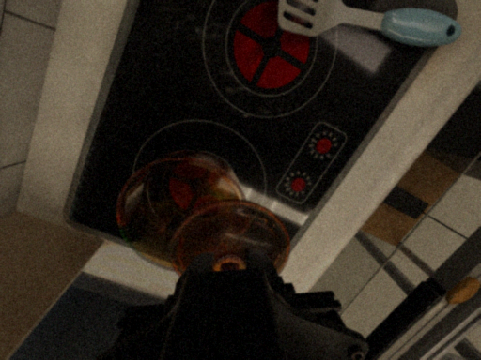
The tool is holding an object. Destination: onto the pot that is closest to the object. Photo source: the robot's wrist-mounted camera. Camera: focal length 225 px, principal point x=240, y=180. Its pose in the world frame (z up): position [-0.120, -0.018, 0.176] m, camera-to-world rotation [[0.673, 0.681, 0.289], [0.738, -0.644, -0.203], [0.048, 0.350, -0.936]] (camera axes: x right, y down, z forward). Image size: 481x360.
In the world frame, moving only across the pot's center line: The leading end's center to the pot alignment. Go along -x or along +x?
-x
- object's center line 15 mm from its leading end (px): x=230, y=267
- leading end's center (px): x=230, y=251
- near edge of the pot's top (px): x=191, y=159
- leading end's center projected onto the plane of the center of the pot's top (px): x=230, y=246
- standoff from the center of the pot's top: 5 mm
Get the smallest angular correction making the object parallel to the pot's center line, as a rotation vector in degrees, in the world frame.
[-2, -3, 0]
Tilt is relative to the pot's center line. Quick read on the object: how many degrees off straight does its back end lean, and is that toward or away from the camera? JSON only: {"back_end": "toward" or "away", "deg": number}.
{"back_end": "away", "deg": 3}
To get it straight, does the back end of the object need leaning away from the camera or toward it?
Toward the camera
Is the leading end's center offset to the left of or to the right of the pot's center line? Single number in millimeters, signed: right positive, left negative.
34
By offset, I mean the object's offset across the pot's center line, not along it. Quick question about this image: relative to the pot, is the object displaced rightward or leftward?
It's displaced rightward.
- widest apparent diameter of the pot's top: 128 px
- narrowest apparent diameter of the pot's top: 109 px
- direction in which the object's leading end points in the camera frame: [-0.06, -0.40, 0.91]
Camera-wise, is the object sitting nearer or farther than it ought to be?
farther
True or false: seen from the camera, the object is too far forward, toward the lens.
False
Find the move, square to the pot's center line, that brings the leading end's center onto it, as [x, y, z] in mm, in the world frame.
[-37.0, -7.1, 0.0]
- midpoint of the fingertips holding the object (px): x=230, y=264
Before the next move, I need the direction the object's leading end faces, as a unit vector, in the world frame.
[-0.05, 0.03, -1.00]
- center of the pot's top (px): x=184, y=219
